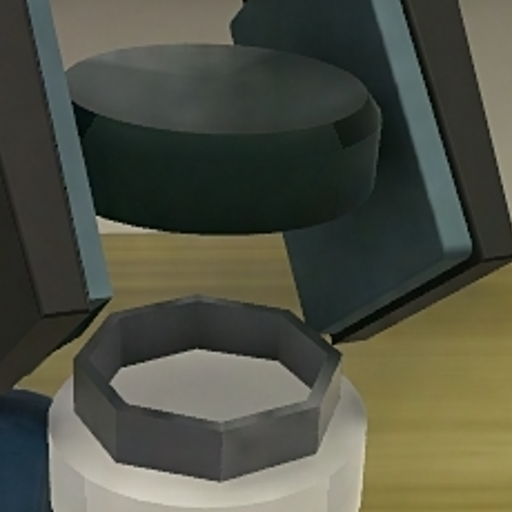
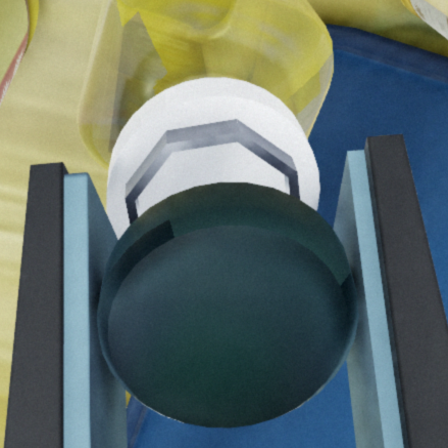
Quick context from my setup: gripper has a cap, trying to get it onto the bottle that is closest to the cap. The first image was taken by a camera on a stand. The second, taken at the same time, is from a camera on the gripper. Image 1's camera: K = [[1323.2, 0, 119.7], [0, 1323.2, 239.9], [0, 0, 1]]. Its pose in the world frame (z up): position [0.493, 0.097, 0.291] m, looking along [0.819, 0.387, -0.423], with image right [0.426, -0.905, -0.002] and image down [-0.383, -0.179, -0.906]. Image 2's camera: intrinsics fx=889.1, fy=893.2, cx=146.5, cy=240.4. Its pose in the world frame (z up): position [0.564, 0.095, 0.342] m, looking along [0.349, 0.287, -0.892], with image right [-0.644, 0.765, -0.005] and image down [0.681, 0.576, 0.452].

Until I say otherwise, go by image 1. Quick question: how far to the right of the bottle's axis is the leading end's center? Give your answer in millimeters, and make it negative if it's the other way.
-0.7
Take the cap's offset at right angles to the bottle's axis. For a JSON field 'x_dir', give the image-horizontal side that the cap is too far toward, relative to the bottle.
left
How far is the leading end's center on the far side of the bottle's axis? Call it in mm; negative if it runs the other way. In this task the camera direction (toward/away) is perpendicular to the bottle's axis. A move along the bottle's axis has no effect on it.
+1.8
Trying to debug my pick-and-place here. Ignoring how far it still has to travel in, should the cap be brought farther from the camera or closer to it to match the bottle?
Closer
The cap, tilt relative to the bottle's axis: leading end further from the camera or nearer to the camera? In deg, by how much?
Nearer, 1°
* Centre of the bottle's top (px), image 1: (208, 356)
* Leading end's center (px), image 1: (205, 174)
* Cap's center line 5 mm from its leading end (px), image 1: (210, 124)
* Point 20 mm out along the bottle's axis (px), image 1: (213, 171)
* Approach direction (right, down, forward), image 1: [0.00, 0.91, 0.42]
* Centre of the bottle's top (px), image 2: (215, 217)
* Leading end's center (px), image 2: (225, 294)
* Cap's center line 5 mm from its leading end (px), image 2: (225, 315)
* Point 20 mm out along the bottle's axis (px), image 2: (225, 285)
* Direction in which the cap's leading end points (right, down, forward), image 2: [0.07, -0.45, 0.89]
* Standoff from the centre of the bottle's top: 19.0 mm
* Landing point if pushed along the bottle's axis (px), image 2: (215, 229)
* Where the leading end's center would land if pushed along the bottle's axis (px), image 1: (201, 347)
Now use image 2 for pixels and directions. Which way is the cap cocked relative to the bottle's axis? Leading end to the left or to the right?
Right
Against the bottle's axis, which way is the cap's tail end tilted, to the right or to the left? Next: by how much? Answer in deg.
Left, 3°
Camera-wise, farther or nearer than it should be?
Farther
